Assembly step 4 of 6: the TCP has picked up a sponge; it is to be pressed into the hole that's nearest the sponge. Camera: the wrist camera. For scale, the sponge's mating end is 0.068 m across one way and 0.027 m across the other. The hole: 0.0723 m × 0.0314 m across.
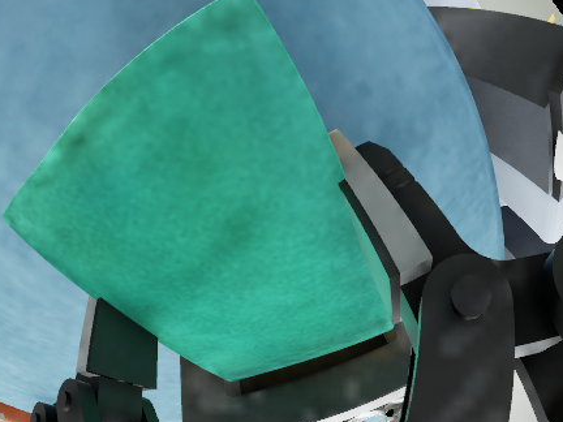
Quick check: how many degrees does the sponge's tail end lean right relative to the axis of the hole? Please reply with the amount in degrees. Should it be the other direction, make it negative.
-9
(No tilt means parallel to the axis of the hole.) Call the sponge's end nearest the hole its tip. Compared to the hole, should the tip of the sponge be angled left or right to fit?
Left.
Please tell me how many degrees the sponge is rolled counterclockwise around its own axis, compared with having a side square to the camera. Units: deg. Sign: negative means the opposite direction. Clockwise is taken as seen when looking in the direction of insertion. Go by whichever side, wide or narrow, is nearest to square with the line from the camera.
-27
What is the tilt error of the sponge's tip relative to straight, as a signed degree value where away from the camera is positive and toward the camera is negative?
-3°
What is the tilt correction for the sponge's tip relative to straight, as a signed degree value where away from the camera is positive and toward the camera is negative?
+3°
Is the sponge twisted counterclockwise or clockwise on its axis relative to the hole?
clockwise
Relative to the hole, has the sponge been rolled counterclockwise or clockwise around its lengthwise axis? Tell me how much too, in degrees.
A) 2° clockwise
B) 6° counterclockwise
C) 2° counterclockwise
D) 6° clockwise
D
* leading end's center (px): (301, 333)
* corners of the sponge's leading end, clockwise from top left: (228, 330), (371, 274), (394, 329), (229, 383)
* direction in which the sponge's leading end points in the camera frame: [0.53, 0.63, 0.56]
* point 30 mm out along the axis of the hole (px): (284, 304)
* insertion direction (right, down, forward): [0.38, 0.68, 0.62]
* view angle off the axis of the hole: 26°
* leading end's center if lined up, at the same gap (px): (299, 334)
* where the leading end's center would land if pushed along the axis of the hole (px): (304, 339)
